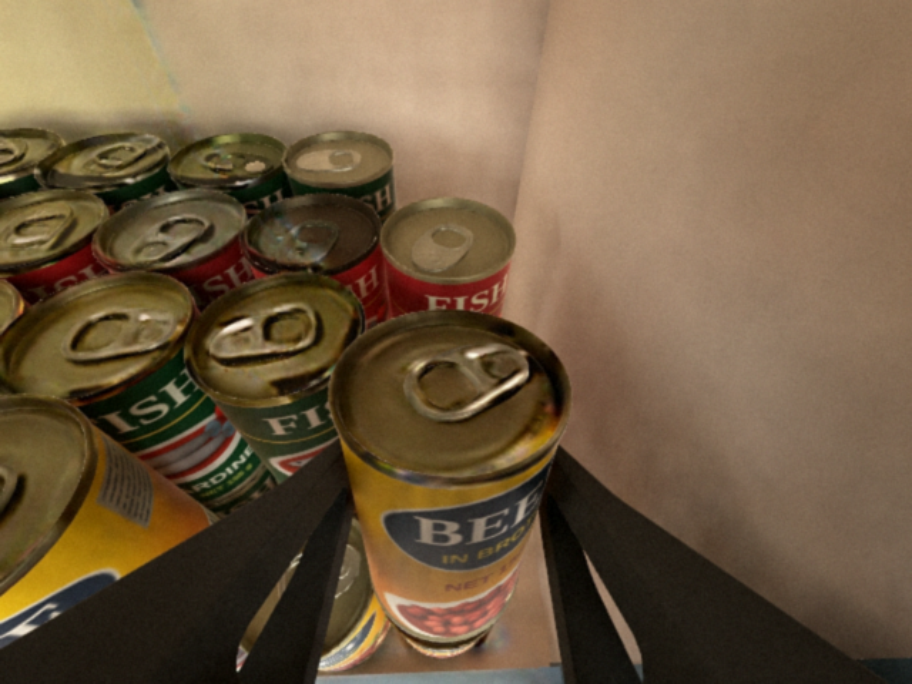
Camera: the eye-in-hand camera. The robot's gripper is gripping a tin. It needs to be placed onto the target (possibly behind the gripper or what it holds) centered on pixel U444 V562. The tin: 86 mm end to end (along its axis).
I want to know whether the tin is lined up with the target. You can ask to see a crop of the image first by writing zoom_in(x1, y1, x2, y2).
zoom_in(250, 284, 650, 684)
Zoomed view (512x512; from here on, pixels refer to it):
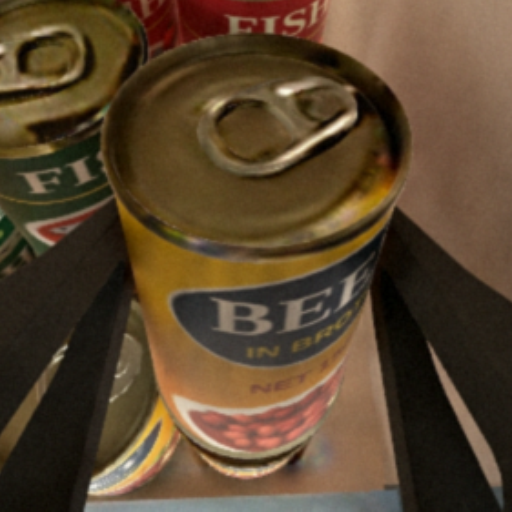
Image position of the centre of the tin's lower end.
(250, 345)
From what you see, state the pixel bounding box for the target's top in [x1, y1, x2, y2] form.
[159, 267, 337, 468]
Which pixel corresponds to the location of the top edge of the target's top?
(250, 267)
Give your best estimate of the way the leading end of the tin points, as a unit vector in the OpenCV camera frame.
[-0.03, 0.78, 0.62]
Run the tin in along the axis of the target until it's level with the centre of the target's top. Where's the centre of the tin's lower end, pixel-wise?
(249, 356)
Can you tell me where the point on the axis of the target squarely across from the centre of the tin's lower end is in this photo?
(249, 345)
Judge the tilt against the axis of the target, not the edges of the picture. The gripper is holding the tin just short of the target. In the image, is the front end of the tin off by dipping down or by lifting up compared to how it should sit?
down
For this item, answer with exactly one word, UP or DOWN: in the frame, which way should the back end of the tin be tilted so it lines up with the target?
DOWN
